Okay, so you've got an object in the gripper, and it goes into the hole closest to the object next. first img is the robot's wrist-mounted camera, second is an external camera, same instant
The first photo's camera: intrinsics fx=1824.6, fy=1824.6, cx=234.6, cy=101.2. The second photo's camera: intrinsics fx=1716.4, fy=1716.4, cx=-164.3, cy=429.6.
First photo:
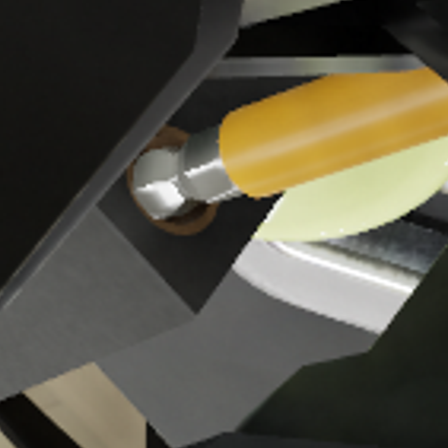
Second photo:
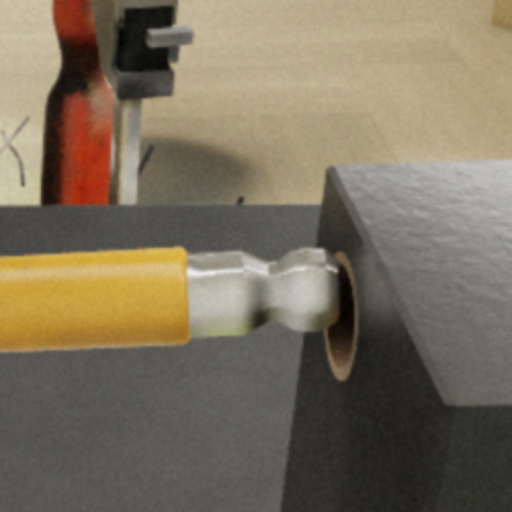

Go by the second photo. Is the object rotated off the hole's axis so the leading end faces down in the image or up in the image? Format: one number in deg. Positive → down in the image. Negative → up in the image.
-1
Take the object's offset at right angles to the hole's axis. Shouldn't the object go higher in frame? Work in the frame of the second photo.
No
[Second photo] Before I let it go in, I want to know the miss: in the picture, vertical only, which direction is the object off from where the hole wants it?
Up
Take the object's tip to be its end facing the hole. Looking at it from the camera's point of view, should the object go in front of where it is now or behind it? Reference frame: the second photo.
behind
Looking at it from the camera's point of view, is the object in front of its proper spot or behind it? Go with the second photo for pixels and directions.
front
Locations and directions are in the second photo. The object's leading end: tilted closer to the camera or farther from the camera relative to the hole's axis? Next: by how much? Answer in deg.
11° closer
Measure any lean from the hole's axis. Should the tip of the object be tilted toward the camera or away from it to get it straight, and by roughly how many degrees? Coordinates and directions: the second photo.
Away from the camera, 11°
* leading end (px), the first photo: (149, 188)
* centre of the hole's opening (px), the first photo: (173, 179)
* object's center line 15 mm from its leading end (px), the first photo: (278, 142)
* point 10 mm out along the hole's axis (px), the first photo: (240, 144)
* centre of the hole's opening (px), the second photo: (340, 316)
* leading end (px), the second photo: (338, 288)
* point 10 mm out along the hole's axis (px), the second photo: (213, 320)
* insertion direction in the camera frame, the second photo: [1.00, -0.03, -0.03]
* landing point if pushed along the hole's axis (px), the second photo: (350, 287)
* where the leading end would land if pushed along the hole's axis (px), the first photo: (143, 191)
